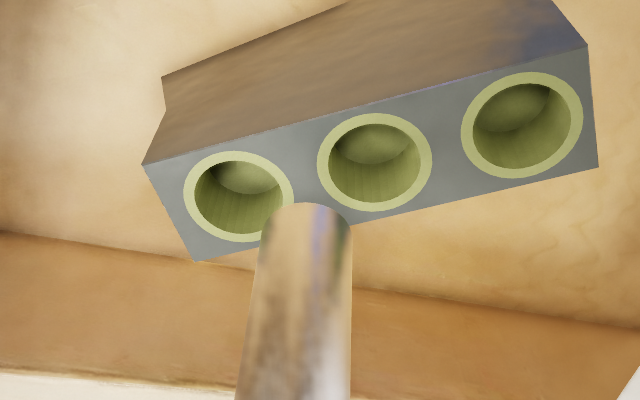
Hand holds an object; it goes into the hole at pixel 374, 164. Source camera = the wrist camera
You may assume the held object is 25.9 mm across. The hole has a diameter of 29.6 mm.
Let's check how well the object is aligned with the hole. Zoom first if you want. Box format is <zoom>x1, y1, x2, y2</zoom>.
<zoom>90, 10, 480, 400</zoom>
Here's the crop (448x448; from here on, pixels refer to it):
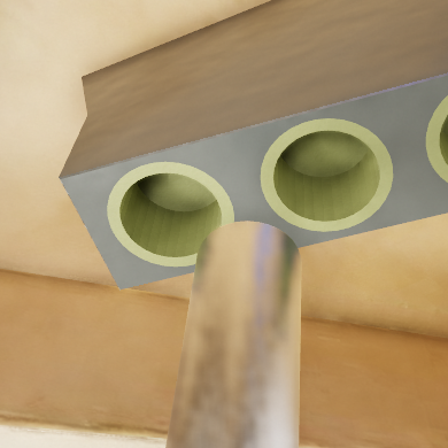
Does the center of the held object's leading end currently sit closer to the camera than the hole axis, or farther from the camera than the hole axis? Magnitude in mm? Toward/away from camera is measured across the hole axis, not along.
3.8 mm farther
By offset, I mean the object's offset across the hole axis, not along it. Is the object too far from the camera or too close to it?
Too far from the camera, by 3.8 mm.
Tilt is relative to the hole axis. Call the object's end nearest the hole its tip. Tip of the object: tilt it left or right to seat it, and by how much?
Left by 2°
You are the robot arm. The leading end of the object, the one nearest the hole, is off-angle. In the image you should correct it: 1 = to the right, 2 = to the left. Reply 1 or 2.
2
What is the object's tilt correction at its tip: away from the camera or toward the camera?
The tip needs 6° away from the camera.
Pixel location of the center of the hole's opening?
[326, 177]
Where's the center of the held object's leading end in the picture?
[249, 256]
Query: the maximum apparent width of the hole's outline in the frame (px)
107
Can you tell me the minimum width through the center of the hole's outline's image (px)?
90
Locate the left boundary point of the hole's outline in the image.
[273, 178]
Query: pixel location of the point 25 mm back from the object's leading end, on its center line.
[243, 333]
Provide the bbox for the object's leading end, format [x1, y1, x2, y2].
[198, 217, 301, 292]
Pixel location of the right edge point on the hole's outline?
[380, 177]
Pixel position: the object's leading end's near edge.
[247, 217]
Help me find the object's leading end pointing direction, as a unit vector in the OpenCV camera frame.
[0.05, -0.66, 0.75]
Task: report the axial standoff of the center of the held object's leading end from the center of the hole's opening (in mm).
30.7
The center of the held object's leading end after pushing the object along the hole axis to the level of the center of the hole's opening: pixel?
[254, 190]
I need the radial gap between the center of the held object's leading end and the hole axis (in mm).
20.7
